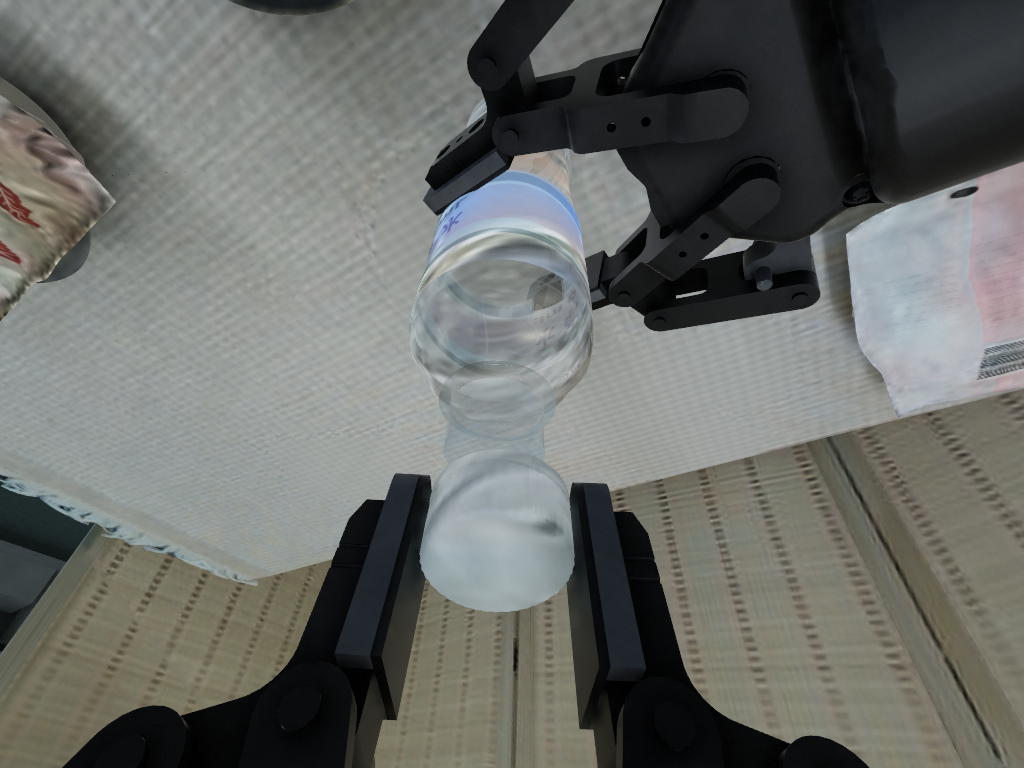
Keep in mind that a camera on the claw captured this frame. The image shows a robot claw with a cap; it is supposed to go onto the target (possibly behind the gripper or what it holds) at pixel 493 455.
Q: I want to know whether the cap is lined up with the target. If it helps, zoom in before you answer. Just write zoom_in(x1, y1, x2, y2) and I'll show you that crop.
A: zoom_in(350, 370, 650, 670)
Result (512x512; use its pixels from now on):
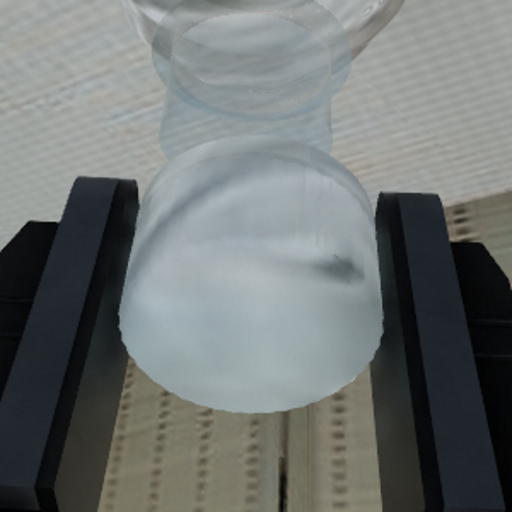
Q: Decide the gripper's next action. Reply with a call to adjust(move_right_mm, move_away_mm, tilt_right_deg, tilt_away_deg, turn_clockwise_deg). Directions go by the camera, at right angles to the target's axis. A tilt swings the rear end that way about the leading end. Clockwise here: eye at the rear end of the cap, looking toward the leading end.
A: adjust(-2.3, 2.9, -1, 15, 0)
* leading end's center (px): [256, 228]
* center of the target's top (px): [245, 145]
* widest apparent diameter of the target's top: 175 px
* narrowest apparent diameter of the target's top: 101 px
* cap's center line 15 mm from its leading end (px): [252, 326]
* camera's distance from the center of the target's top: 11.7 cm
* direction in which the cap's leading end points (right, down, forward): [0.01, -0.52, 0.86]
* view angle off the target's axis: 55°
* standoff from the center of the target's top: 15 mm
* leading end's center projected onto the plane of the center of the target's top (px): [262, 134]
